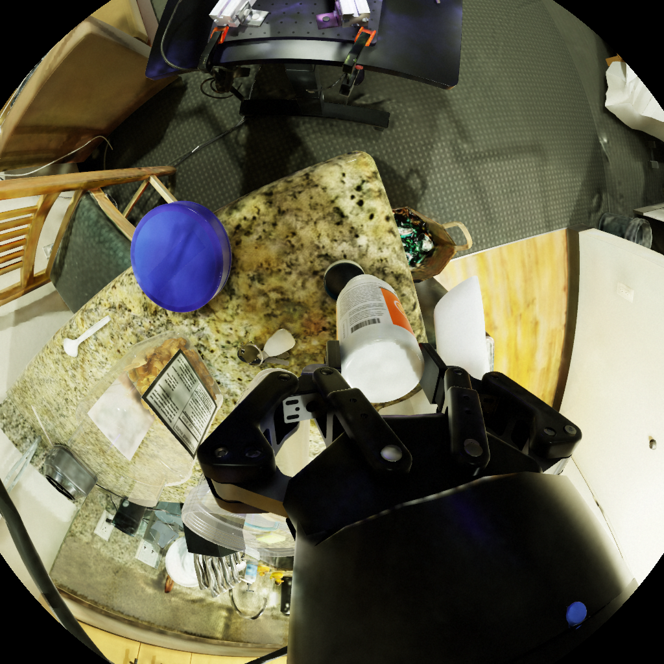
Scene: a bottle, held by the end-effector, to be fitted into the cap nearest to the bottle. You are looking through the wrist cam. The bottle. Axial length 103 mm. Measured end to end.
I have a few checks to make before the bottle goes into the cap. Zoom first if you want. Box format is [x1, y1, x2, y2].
[280, 220, 440, 380]
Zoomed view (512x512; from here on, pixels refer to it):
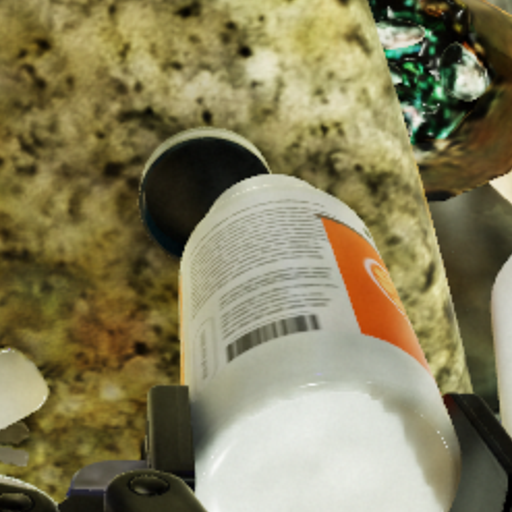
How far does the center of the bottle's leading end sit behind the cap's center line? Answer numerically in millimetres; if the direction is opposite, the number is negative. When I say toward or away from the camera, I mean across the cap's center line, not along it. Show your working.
Leading end at (270, 236), cap at (207, 204)
Gap along the axis ≈ 15.8 mm
Pushed straight in, it lands at (265, 217)
Its miss has a component of 23.2 px away from the viewer
Scale that way ≈ 3.27 px/mm
Offset = 23.2 / 3.27 = 7.1 mm
Answer: 7.1
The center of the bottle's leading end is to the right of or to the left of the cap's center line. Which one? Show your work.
Leading end at (270, 236), cap at (207, 204)
Gap along the axis ≈ 15.8 mm
Pushed straight in, it lands at (265, 217)
Its miss has a component of 54.4 px to the right
Scale that way ≈ 3.47 px/mm
Offset = 54.4 / 3.47 = 15.7 mm
Answer: Right
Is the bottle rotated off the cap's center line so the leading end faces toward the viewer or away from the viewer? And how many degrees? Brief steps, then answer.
If it were straight, the bottle would be seen about 21° from end-on
It's seen about 27° from end-on
Its tail end leans 27 - 21 = 6° away from the viewer, so its leading end points toward the viewer
Answer: Toward, 6°
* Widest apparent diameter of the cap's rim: 130 px
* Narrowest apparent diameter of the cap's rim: 121 px
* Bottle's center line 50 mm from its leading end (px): (292, 334)
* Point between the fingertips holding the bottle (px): (312, 428)
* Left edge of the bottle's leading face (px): (204, 248)
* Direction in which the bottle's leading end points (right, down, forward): [0.00, -0.56, 0.83]
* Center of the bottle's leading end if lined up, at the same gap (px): (209, 222)
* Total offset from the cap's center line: 17.2 mm
